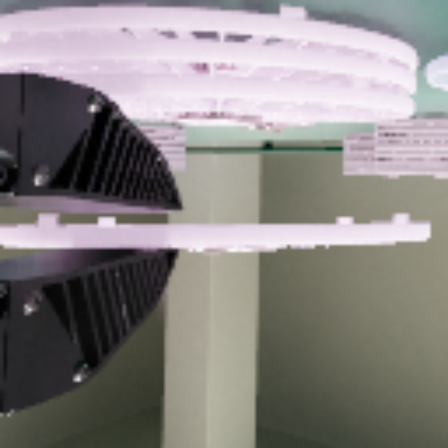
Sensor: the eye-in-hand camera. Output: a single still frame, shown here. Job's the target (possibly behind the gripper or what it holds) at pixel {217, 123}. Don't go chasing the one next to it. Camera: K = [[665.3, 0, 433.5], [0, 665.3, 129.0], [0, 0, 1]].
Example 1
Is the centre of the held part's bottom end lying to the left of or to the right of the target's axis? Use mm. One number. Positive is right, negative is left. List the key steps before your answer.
Leading end at (234, 216), target at (217, 123)
Gap along the axis ≈ 33.2 mm
Pushed straight on, it lands at (236, 124)
Its miss has a component of 19.4 px right
Scale that way ≈ 2.91 px/mm
Offset = 19.4 / 2.91 = 6.7 mm
=> 6.7
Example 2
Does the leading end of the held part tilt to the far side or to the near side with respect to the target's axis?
far side
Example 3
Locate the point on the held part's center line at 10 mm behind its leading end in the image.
(233, 244)
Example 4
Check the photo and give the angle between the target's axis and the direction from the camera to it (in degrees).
87°
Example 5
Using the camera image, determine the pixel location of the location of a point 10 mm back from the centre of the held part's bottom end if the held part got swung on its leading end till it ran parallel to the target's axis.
(233, 244)
